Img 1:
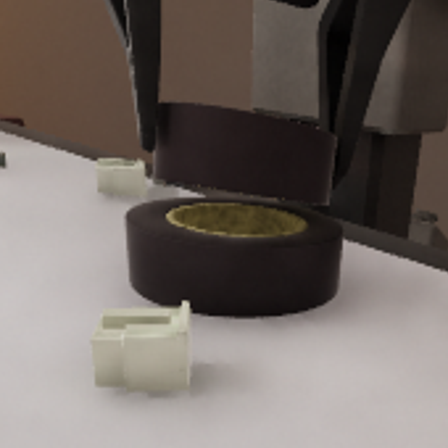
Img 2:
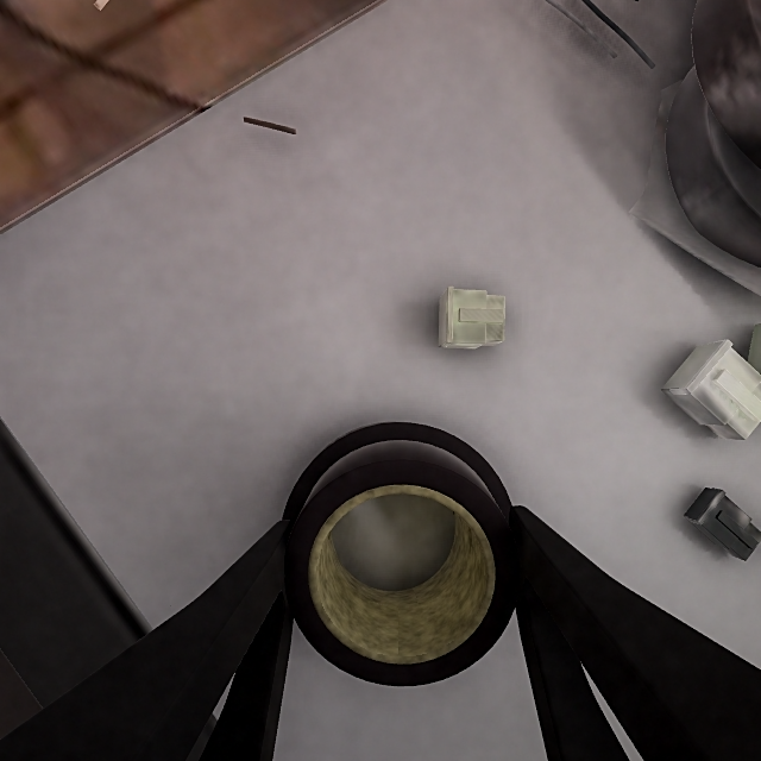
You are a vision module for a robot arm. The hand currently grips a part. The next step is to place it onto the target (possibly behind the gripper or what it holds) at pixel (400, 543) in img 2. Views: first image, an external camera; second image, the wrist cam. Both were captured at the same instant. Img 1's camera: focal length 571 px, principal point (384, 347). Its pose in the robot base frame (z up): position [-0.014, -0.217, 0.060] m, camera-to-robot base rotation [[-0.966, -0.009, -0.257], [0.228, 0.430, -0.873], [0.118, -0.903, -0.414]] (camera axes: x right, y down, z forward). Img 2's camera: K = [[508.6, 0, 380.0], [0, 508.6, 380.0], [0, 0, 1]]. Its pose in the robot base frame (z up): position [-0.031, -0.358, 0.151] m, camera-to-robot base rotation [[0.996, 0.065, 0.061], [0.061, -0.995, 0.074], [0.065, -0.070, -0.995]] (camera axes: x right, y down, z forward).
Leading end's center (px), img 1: (243, 193)
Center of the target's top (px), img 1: (239, 218)
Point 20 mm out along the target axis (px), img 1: (240, 146)
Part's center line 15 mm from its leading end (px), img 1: (249, 137)
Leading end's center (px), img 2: (400, 538)
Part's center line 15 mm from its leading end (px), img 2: (401, 567)
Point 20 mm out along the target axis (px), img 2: (410, 566)
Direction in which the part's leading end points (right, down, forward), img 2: [0.03, -0.10, 0.99]
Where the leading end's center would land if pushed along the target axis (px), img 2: (396, 530)
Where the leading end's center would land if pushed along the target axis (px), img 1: (243, 220)

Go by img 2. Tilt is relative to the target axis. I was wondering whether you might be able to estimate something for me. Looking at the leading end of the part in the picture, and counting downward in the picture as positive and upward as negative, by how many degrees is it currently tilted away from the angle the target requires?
-10°

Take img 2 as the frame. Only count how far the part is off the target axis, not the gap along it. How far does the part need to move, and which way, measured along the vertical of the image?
3.2 mm toward the bottom

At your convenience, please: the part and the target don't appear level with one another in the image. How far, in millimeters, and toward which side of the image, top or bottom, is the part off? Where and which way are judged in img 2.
Toward the top, 3.2 mm

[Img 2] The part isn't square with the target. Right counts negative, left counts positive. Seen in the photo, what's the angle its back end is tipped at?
5°

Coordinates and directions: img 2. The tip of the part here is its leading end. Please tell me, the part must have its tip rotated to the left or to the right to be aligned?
To the left.

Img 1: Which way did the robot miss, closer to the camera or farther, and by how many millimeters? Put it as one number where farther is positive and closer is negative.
-3.1 mm

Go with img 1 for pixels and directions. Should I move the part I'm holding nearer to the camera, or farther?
I should move it farther.

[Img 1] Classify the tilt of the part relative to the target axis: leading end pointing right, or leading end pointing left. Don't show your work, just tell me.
Left

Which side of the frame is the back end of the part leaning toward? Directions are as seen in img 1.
Right
